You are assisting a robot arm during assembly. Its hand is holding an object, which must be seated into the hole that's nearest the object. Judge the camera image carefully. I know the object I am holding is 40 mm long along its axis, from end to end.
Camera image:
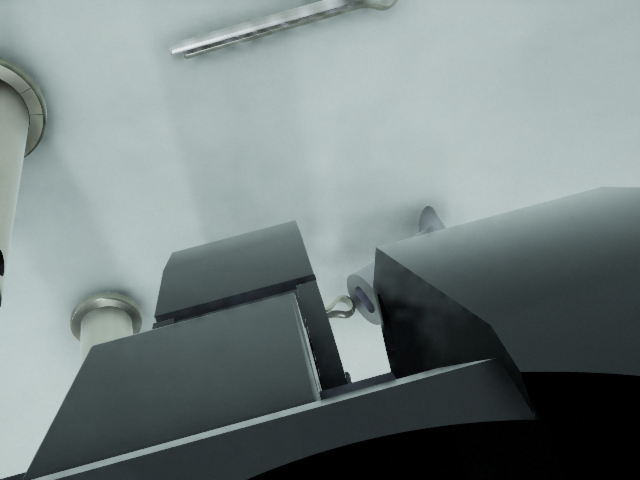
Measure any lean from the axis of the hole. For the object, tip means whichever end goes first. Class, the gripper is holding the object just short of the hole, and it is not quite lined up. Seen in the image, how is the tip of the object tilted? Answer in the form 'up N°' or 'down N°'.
down 10°
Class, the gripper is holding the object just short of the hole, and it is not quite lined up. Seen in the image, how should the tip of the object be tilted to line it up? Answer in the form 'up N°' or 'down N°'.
up 10°
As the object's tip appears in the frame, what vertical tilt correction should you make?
Tip tilted up
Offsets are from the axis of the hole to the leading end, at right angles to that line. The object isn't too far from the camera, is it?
Yes, it is.
